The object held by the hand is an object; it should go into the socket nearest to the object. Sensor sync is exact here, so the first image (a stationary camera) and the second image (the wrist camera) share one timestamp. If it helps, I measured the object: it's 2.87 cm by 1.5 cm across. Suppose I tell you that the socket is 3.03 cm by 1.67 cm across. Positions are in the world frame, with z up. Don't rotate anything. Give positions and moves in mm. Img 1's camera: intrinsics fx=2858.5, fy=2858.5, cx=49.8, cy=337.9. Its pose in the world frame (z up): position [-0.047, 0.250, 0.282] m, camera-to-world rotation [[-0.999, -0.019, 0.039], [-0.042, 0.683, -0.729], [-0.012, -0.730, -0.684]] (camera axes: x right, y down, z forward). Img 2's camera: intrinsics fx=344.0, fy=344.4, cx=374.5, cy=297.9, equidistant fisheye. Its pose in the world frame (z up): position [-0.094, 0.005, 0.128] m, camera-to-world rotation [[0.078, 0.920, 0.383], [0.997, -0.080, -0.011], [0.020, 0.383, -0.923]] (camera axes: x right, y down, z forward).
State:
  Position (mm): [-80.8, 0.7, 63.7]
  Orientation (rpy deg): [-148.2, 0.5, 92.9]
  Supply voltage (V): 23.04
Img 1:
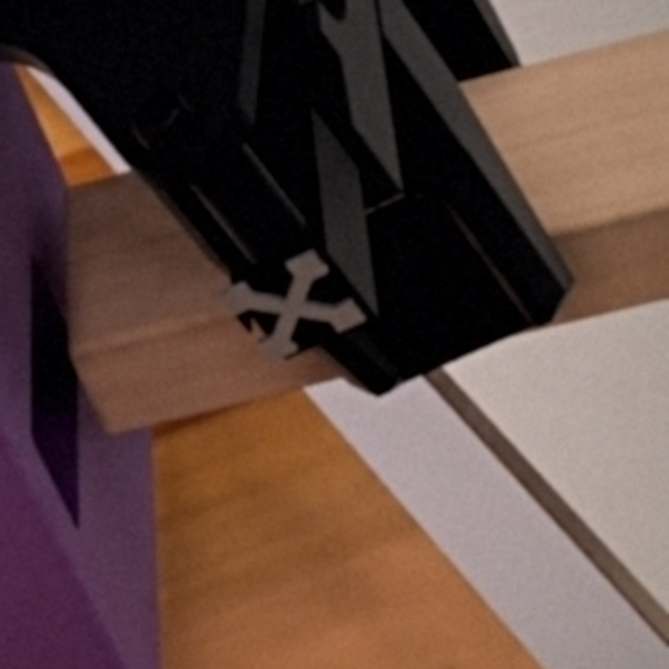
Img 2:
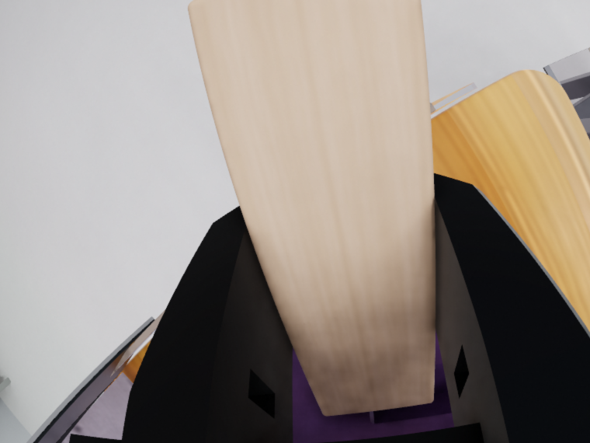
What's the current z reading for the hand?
63.7
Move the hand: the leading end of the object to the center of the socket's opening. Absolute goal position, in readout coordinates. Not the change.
[-77.9, 13.5, 62.9]
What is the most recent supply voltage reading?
23.04 V
